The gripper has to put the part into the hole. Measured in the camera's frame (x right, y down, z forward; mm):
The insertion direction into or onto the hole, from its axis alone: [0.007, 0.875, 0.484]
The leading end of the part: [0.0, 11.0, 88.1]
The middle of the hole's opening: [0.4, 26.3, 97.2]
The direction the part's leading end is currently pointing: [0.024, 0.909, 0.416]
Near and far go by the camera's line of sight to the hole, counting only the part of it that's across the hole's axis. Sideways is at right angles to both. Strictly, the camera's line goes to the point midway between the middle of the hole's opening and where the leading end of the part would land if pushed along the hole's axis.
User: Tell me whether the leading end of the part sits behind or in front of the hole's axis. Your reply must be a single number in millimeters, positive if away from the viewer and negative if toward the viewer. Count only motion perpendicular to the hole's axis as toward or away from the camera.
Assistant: -0.5
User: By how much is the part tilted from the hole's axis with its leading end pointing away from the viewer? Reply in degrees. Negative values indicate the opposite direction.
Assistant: -4
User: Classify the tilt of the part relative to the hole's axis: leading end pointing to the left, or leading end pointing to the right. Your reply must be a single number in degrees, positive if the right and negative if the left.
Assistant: 1
